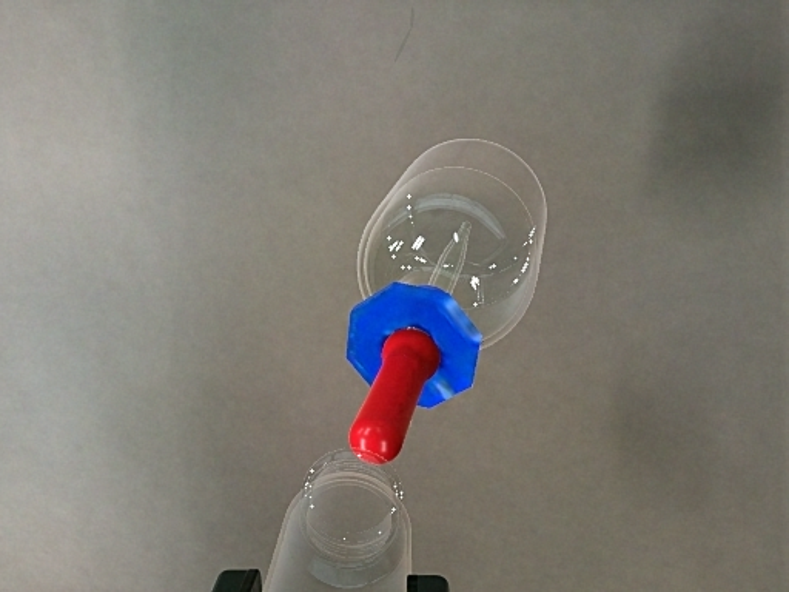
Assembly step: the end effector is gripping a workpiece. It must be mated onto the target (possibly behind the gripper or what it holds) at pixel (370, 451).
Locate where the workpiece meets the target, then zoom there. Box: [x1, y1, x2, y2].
[230, 332, 490, 592]
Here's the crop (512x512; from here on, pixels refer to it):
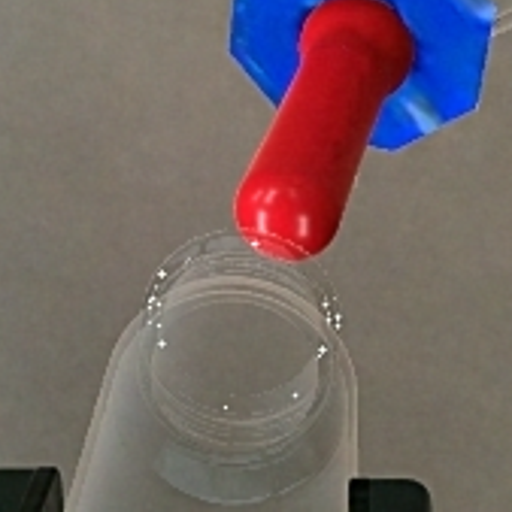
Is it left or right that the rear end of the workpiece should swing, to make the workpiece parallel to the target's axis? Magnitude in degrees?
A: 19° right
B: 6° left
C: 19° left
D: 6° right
B
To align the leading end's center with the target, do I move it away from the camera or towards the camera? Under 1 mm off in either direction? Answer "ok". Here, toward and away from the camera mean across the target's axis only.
Towards
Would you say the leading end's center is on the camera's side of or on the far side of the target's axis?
Far side
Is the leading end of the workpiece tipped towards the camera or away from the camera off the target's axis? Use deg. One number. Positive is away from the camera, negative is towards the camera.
20
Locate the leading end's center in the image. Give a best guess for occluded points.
(241, 320)
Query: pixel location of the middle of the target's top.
(276, 236)
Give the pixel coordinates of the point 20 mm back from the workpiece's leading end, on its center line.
(229, 402)
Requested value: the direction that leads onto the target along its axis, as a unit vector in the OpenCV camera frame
[0.24, -0.46, 0.85]
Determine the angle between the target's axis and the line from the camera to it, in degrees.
41
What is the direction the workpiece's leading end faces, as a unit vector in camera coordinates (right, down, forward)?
[0.02, -0.21, 0.98]
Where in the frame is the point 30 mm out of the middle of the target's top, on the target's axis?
(199, 417)
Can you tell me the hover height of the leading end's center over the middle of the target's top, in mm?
6.0
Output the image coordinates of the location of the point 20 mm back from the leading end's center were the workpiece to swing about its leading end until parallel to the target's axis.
(189, 443)
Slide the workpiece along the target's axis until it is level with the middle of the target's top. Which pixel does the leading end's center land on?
(255, 287)
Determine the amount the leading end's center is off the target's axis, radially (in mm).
8.5
